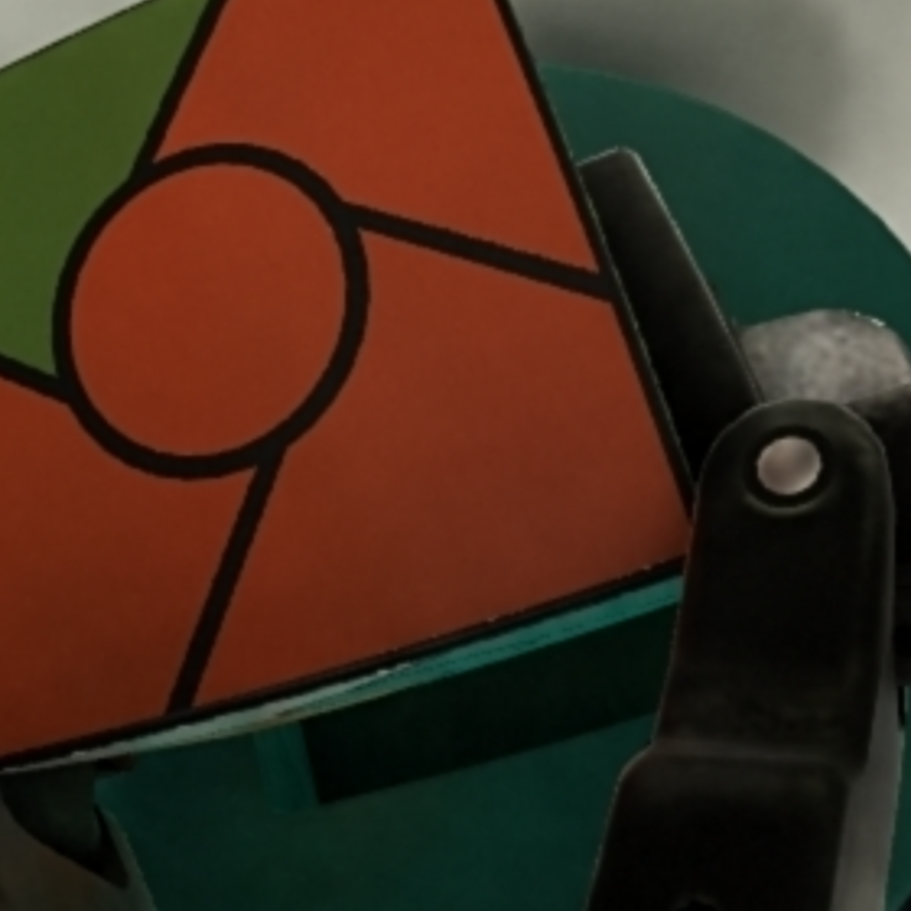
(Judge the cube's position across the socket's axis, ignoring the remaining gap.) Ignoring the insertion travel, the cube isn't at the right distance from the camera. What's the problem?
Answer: It's too far from the camera.
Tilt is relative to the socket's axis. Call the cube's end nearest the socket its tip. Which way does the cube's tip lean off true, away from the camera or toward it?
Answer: Away
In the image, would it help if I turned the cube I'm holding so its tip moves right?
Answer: No
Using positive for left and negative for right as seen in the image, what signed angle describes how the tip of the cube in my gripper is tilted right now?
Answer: -10°
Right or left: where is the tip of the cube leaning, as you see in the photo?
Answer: right
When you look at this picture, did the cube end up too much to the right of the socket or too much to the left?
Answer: left
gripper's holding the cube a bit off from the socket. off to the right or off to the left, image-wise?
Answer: to the left
